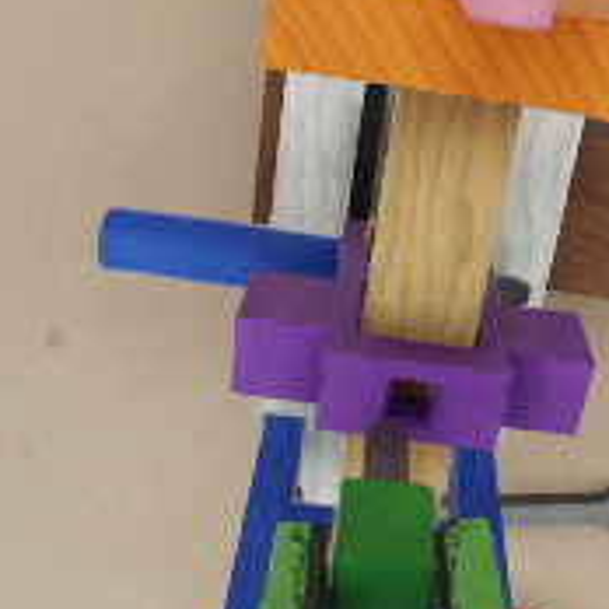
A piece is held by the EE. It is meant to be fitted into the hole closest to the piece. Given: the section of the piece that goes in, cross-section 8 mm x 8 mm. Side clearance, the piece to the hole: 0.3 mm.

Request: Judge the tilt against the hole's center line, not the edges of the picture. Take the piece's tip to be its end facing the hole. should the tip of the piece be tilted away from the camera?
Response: no
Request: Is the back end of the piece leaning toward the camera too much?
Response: Yes
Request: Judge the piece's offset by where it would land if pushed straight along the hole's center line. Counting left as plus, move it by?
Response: -5.0 mm
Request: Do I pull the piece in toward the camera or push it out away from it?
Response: Pull it in toward the camera, 6.7 mm.
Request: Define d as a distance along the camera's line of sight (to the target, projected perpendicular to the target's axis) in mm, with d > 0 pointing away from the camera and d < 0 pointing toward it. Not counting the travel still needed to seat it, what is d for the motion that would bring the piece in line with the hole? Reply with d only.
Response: -6.7
